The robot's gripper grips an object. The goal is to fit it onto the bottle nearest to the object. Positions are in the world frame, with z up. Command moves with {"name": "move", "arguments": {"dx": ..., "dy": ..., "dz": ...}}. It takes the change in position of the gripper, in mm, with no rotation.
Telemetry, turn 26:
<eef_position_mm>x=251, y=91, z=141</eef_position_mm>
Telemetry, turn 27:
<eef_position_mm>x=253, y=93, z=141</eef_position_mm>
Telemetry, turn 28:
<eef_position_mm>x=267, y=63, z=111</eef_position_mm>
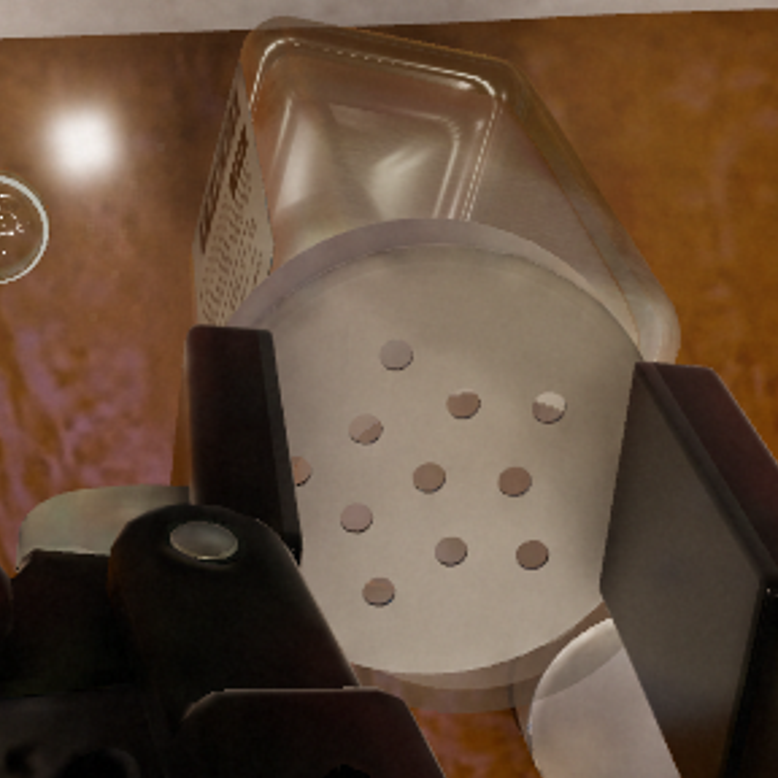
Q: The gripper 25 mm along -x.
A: {"name": "move", "arguments": {"dx": -25, "dy": 0, "dz": 0}}

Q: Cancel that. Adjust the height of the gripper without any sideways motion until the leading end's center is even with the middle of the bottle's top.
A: {"name": "move", "arguments": {"dx": 0, "dy": 0, "dz": -3}}
